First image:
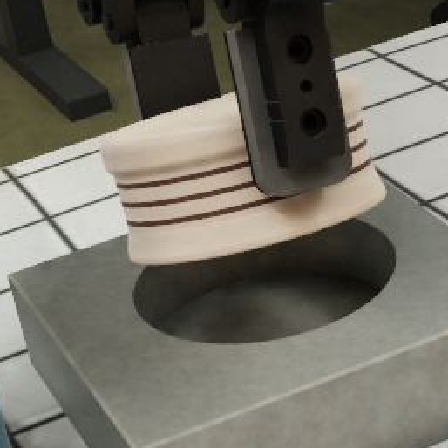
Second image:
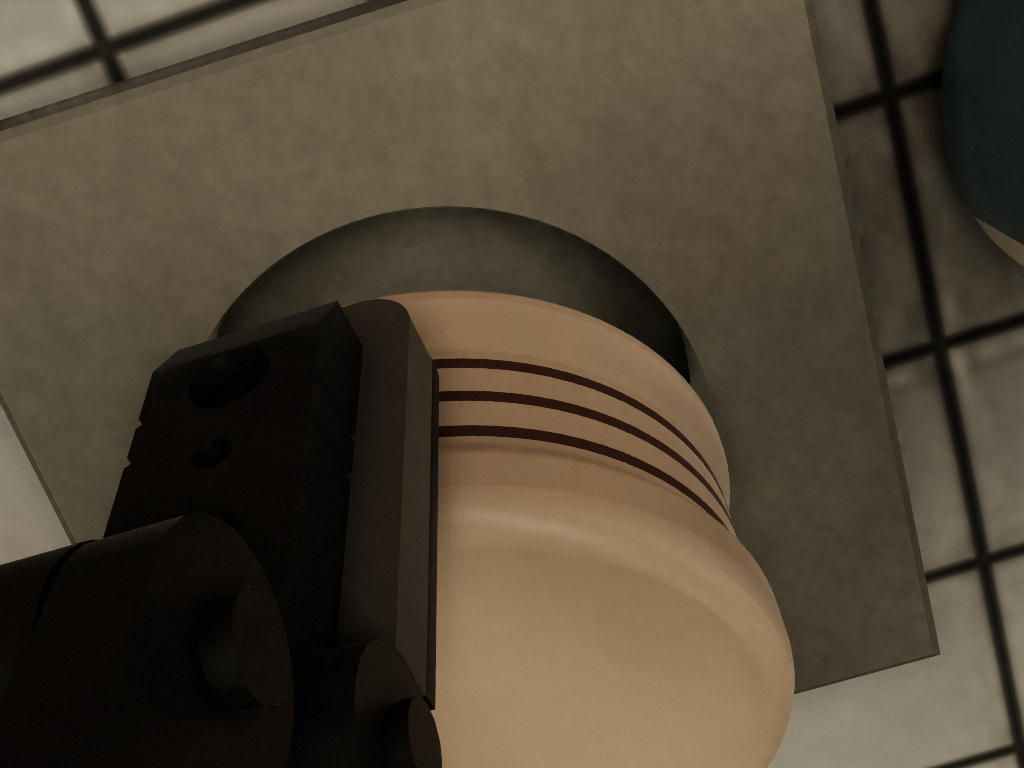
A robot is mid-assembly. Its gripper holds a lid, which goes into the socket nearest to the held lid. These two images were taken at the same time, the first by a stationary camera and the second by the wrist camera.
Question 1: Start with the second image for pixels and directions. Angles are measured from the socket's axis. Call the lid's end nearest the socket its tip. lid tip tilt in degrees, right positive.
-4

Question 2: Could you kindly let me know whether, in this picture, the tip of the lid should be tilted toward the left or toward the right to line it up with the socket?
The tip should be tilted toward the right.

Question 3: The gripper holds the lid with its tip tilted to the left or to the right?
The tip is tilted to the left.

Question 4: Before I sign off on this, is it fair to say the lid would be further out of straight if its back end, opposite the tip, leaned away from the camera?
Yes

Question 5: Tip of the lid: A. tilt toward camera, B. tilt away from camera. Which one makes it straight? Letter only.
B

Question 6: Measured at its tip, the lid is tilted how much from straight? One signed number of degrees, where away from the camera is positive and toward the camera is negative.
-18°

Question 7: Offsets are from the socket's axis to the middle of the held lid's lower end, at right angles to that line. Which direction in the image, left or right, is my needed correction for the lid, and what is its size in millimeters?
Right, 0.7 mm

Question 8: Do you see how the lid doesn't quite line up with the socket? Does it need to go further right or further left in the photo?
It needs to go further right.

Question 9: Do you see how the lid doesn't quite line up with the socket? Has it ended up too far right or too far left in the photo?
It's ended up too far left.
